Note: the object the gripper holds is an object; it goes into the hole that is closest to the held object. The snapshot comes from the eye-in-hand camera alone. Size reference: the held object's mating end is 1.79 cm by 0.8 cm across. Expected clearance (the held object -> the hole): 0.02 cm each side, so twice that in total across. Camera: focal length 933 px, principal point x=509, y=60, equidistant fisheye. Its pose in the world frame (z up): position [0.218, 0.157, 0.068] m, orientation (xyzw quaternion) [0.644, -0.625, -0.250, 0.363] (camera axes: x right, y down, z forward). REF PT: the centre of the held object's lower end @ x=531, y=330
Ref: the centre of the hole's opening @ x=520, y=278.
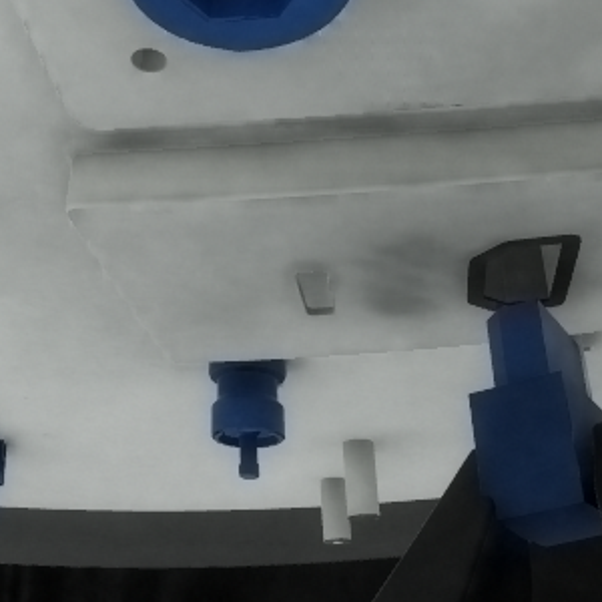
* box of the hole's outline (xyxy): [484, 244, 560, 305]
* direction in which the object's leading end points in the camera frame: [-0.13, -0.75, 0.65]
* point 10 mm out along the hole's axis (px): x=531, y=346
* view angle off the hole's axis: 66°
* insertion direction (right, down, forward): [-0.13, -0.78, 0.61]
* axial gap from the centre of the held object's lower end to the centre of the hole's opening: 7.1 mm
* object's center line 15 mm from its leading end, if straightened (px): x=547, y=436
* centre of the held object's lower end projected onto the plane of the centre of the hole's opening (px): x=523, y=282
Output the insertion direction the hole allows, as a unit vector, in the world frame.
[0.00, 0.00, -1.00]
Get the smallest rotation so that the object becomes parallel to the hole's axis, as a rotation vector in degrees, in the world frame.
[0, -3, 0]
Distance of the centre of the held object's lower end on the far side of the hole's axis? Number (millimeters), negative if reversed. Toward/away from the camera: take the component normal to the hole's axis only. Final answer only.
1.7
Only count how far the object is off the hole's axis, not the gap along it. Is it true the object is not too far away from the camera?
No
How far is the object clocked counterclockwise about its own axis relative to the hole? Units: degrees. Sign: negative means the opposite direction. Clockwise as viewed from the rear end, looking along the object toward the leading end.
22
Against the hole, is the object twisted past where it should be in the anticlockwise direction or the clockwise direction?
anticlockwise
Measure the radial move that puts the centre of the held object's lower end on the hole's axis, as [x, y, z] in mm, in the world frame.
[1.6, 0.6, 0.0]
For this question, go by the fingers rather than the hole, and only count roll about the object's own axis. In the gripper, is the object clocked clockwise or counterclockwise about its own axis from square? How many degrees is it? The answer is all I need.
7° counterclockwise
